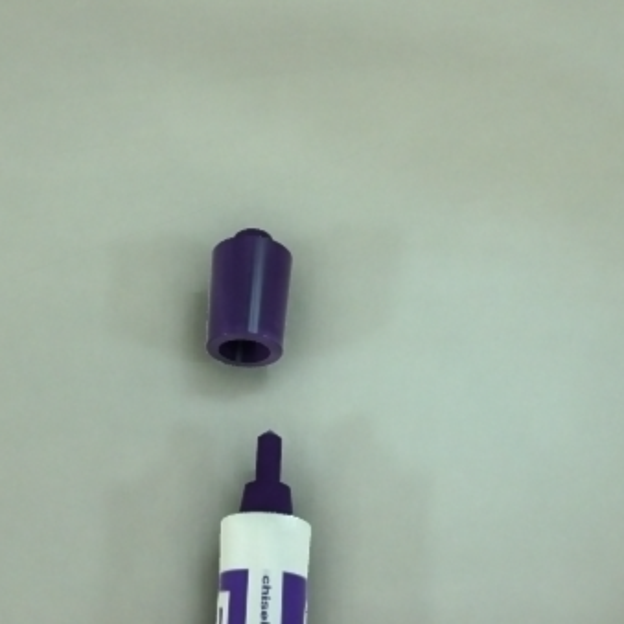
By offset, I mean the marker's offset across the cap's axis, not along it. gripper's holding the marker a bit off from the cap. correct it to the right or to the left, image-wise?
to the left

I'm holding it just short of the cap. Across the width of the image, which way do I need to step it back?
To the left.

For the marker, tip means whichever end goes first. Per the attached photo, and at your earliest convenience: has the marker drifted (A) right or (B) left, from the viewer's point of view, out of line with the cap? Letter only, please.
A
